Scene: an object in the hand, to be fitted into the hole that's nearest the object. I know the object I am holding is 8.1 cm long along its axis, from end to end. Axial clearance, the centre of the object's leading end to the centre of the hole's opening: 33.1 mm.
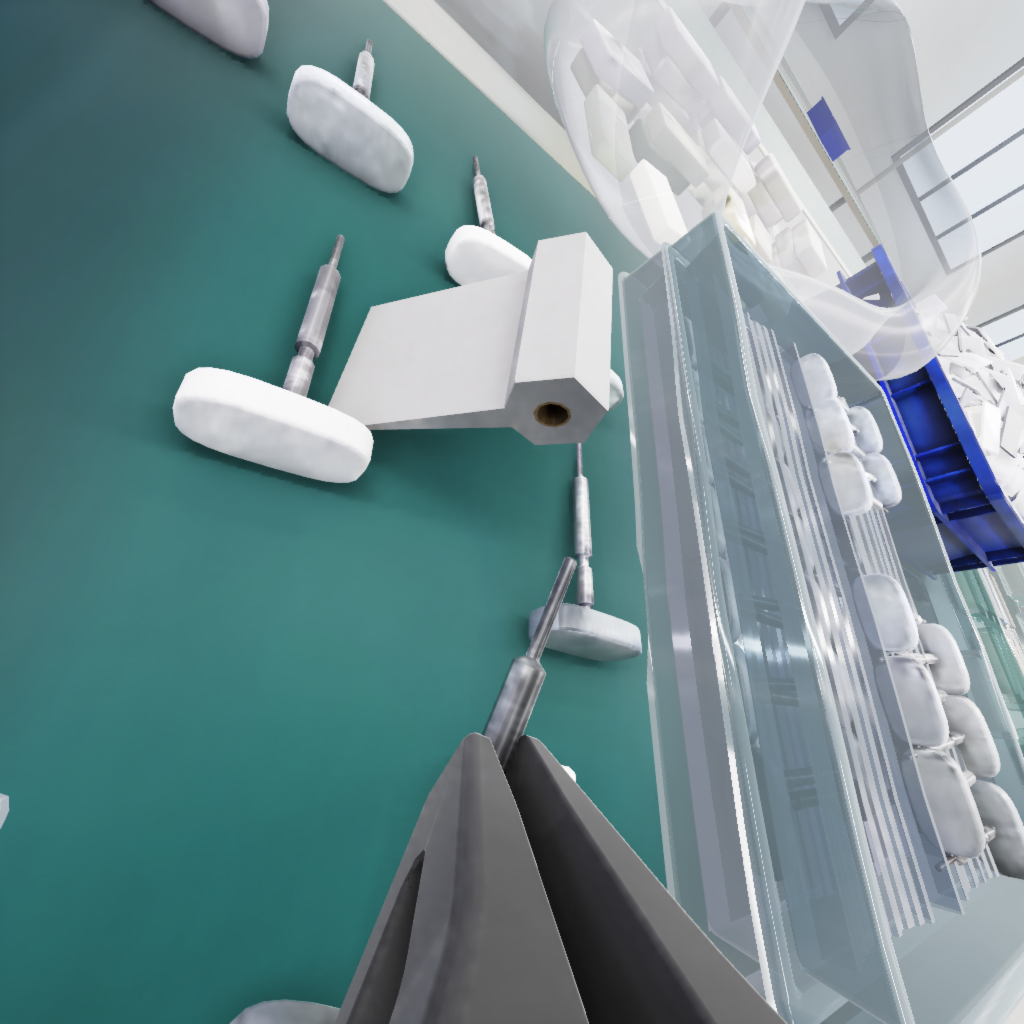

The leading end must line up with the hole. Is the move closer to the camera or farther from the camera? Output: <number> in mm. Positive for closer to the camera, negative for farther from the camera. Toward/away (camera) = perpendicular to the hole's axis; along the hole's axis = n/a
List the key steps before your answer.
Leading end at (571, 558), hole at (552, 414)
Gap along the axis ≈ 33.1 mm
Pushed straight in, it lands at (581, 411)
Its miss has a component of 4.8 px closer to the camera
Scale that way ≈ 3.2 px/mm
Offset = 4.8 / 3.2 = 1.5 mm
Answer: -1.5
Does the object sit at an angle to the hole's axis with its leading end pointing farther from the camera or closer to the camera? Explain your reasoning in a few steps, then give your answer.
If it were straight, the object would be seen about 68° from end-on
It's seen about 77° from end-on
Its rear end leans 77 - 68 = 9° farther from the camera, so its leading end points closer to the camera
Answer: Closer
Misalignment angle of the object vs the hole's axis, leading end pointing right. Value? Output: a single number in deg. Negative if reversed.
17
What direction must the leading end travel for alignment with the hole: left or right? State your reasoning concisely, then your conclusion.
Leading end at (571, 558), hole at (552, 414)
Gap along the axis ≈ 33.1 mm
Pushed straight in, it lands at (581, 411)
Its miss has a component of 28.8 px right
Scale that way ≈ 4.74 px/mm
Offset = 28.8 / 4.74 = 6.1 mm
Answer: Left
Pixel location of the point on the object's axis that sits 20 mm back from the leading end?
(527, 671)
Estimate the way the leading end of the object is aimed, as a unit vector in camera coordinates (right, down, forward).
[0.40, -0.87, 0.28]
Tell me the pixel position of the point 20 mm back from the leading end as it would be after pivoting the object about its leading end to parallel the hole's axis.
(563, 681)
